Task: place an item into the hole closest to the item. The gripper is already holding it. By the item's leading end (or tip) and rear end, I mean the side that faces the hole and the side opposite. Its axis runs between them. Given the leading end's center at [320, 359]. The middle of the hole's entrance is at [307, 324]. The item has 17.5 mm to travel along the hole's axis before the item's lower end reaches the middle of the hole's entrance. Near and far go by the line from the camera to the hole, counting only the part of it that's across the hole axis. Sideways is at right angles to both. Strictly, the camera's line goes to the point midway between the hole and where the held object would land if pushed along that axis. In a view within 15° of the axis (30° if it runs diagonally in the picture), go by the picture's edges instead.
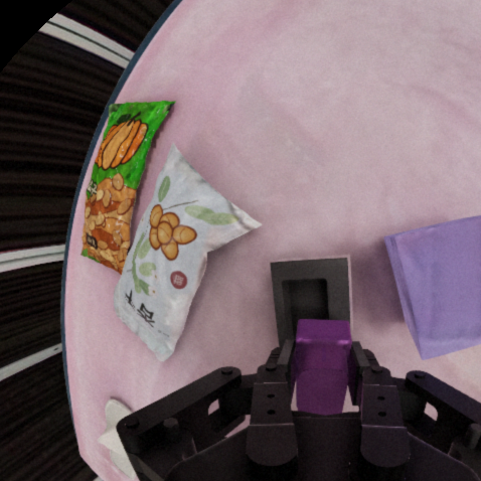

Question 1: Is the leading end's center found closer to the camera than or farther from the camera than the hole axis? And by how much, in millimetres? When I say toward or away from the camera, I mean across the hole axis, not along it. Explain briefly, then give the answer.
Leading end at [320, 359], hole at [307, 324]
Gap along the axis ≈ 17.5 mm
Pushed straight in, it lands at [325, 348]
Its miss has a component of 13.4 px farther from the camera
Scale that way ≈ 1.3 px/mm
Offset = 13.4 / 1.3 = 10.3 mm
=> Farther, 10.3 mm
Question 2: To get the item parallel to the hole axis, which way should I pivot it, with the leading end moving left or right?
Right
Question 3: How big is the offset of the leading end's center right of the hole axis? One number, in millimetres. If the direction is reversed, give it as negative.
18.5
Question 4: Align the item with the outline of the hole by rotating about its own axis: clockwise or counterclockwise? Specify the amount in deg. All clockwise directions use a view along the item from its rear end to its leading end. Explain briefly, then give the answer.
Across its leading end, its midline runs from [297, 358] to [343, 359]
Matched to the hole, that would run from [298, 360] to [344, 357]
So it's rolled about 8° clockwise
=> Counterclockwise, 8°
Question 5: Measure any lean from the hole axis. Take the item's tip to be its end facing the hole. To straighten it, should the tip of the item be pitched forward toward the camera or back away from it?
The tip should be pitched back away from the camera.
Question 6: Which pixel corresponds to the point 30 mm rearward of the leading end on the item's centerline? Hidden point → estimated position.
[320, 395]
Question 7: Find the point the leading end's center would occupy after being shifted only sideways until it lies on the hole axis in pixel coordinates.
[301, 333]
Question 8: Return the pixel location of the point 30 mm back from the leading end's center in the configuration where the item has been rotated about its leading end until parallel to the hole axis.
[311, 382]
